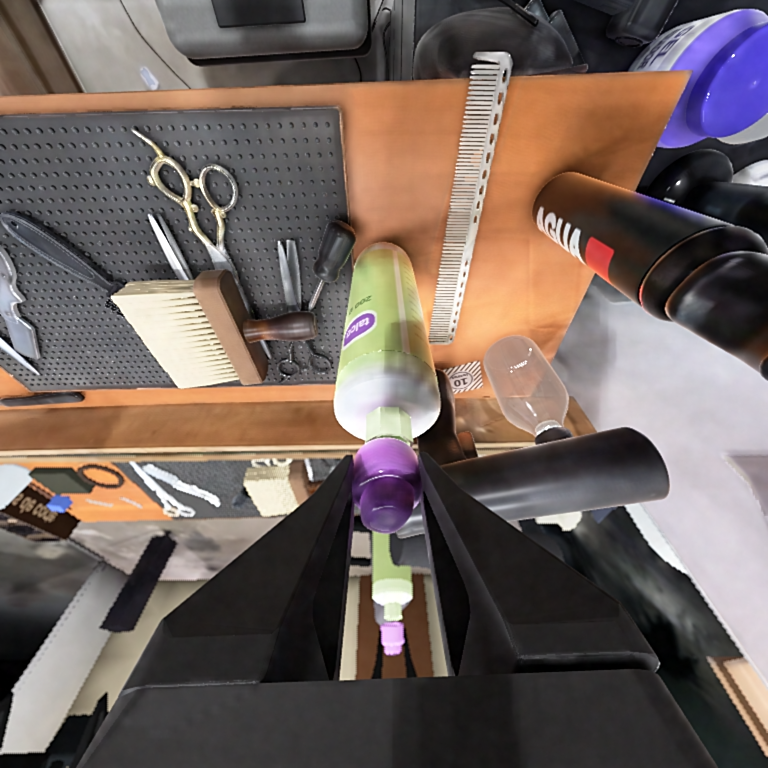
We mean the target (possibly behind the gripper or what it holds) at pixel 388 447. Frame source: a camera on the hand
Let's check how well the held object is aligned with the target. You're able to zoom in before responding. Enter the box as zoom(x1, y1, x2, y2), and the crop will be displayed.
zoom(270, 390, 440, 560)
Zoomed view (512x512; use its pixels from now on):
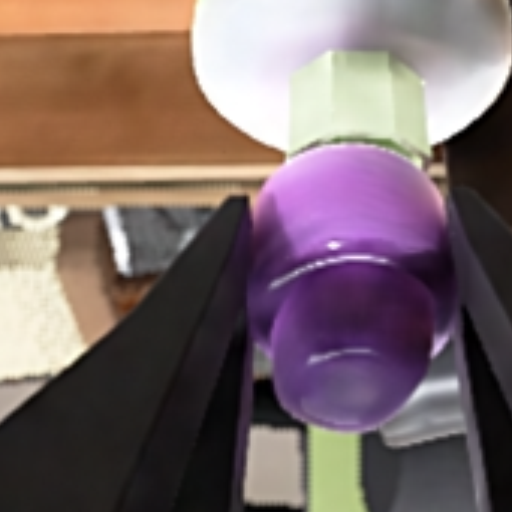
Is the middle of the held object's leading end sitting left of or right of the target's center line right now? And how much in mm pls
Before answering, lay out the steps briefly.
Leading end at [348, 217], target at [357, 174]
Gap along the axis ≈ 6.2 mm
Pushed straight on, it lands at [347, 181]
Its miss has a component of 10.3 px left
Scale that way ≈ 6.79 px/mm
Offset = 10.3 / 6.79 = 1.5 mm
=> left, 1.5 mm
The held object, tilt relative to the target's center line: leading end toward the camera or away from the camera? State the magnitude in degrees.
away, 17 degrees
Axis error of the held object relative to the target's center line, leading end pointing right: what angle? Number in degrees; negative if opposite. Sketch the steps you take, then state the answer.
Leading end at [348, 217]
20 mm back along its center line: [354, 330]
If it were straight, that would be at [351, 358]
The difference has a component of 4.0 px right
At about 8.05 px/mm, that's 4.0 / 8.05 = 0.5 mm
Its back end leans asin(0.5 / 20) = 1° that way, so its leading end points left
=> -1
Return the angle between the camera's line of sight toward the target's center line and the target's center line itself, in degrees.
56 degrees
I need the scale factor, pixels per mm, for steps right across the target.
6.8
